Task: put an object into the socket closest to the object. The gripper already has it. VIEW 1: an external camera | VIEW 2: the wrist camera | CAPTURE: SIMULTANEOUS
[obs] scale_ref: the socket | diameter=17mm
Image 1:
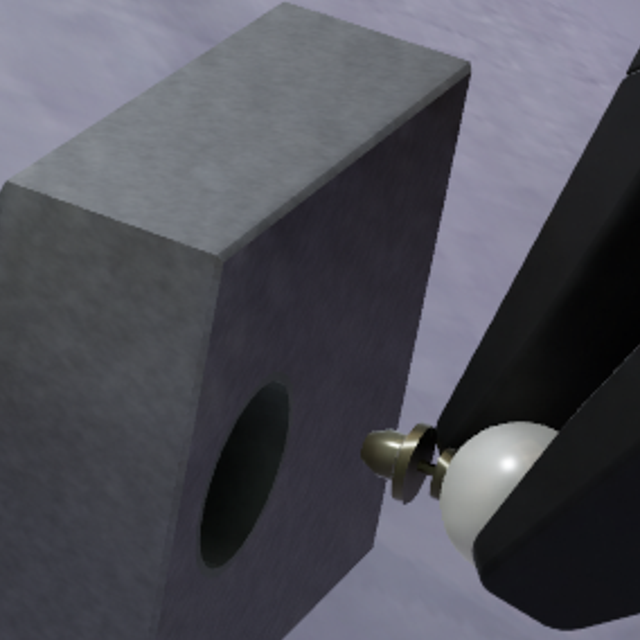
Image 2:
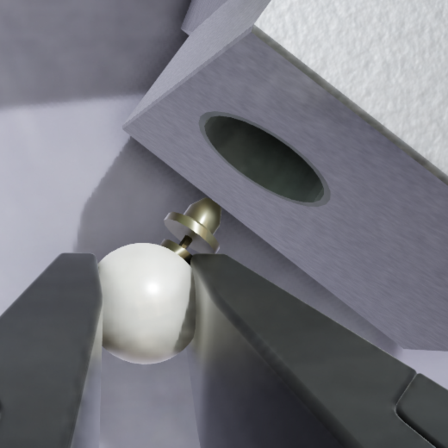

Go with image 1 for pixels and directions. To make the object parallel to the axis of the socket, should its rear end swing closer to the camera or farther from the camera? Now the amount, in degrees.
Farther, 0.5°
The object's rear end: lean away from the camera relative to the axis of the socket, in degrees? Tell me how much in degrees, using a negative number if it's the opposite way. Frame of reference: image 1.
-0.5
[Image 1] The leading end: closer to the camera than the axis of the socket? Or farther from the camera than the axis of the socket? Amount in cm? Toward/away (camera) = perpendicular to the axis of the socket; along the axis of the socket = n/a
Closer, 0.77 cm
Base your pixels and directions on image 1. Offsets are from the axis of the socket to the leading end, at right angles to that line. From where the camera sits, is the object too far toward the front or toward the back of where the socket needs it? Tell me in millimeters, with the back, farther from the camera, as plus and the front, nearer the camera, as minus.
-7.7 mm
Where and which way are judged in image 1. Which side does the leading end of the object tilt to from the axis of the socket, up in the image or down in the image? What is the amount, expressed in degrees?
Down, 0.2°
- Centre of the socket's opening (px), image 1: (245, 474)
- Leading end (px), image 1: (364, 445)
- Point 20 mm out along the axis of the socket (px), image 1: (459, 555)
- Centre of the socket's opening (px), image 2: (262, 159)
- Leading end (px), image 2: (213, 202)
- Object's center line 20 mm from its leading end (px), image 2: (111, 347)
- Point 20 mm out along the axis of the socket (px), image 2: (173, 289)
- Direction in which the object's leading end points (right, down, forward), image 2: [0.60, -0.76, 0.27]
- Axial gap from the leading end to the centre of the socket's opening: 1.12 cm
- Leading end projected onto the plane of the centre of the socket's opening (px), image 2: (266, 127)
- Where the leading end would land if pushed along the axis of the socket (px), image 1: (243, 400)
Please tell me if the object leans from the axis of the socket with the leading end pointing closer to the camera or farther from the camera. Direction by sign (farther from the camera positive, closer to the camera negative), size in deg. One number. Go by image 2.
+0.5
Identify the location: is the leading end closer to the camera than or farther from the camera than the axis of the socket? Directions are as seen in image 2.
Closer
